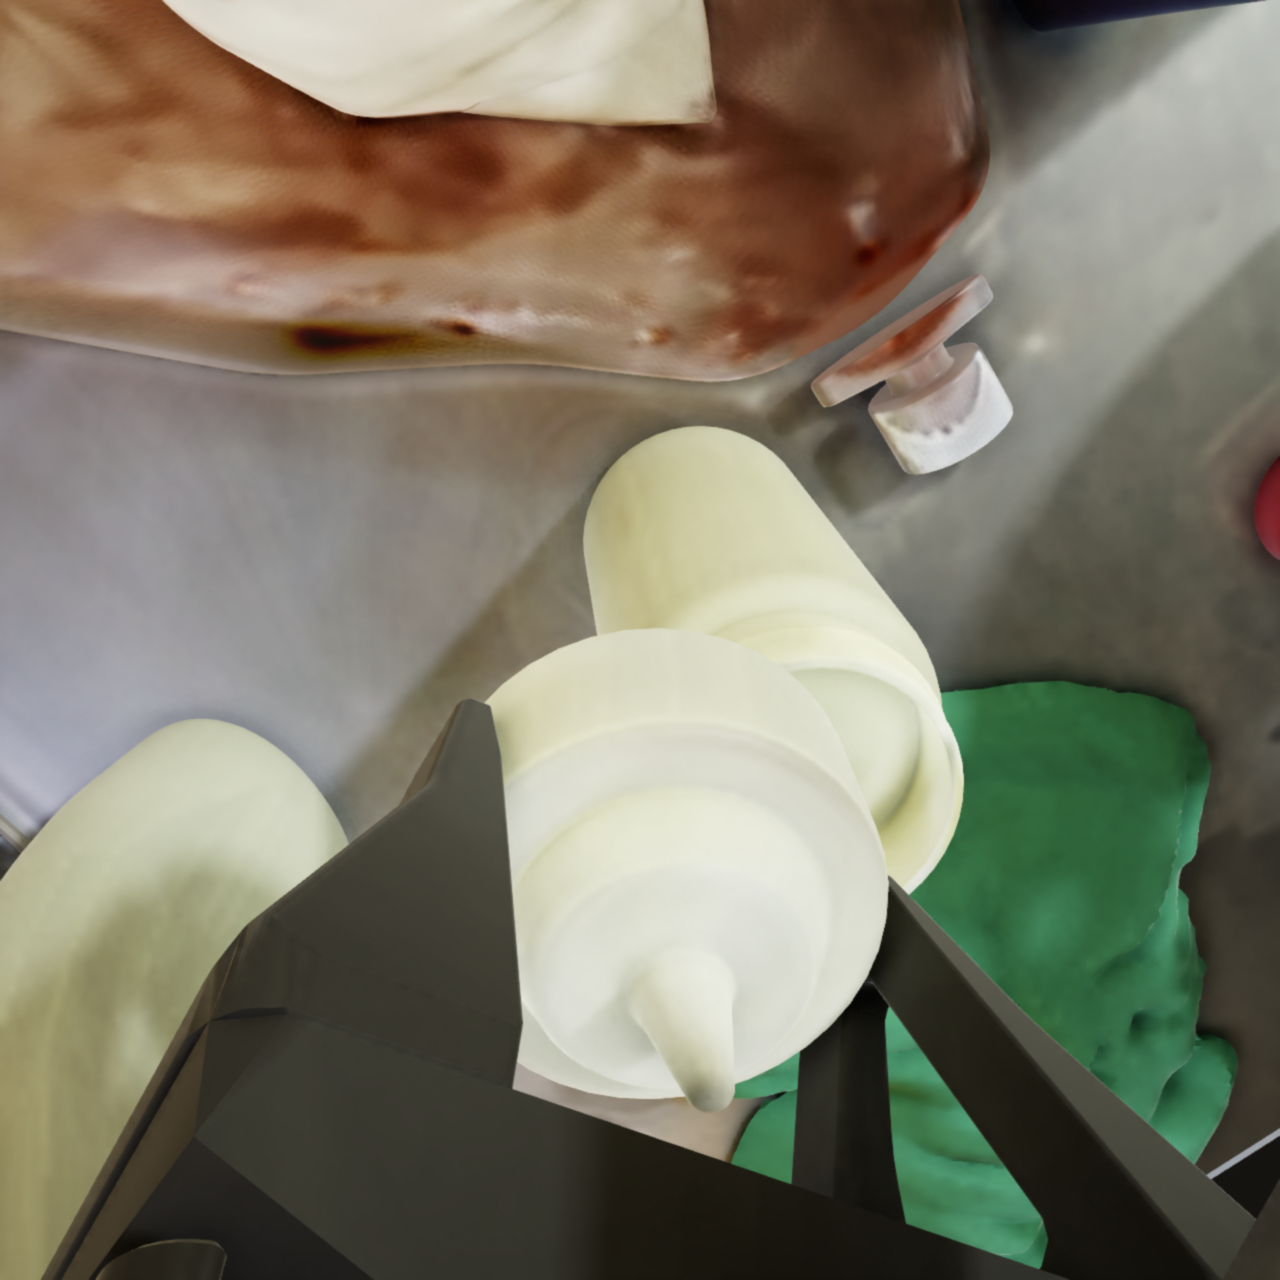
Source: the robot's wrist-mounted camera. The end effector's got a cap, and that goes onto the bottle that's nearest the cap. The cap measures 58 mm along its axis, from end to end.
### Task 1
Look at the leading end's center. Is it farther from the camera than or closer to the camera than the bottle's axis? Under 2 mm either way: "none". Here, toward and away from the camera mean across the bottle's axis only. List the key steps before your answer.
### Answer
Leading end at x=646, y=816, bottle at x=811, y=802
Gap along the axis ≈ 32.1 mm
Pushed straight on, it lands at x=627, y=717
Its miss has a component of 136.9 px closer to the camera
Scale that way ≈ 5.76 px/mm
Offset = 136.9 / 5.76 = 23.8 mm
Final answer: closer
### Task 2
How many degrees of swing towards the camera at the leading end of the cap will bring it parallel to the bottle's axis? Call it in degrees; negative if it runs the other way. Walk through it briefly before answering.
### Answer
If it were straight, the cap would be seen about 28° from end-on
It's seen about 32° from end-on
Its rear end leans 32 - 28 = 4° farther from the camera, so its leading end points closer to the camera
Final answer: -4
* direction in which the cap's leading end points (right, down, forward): [-0.09, -0.41, 0.91]
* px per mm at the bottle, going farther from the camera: 5.6
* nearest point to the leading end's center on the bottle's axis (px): x=858, y=911
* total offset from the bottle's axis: 33.1 mm
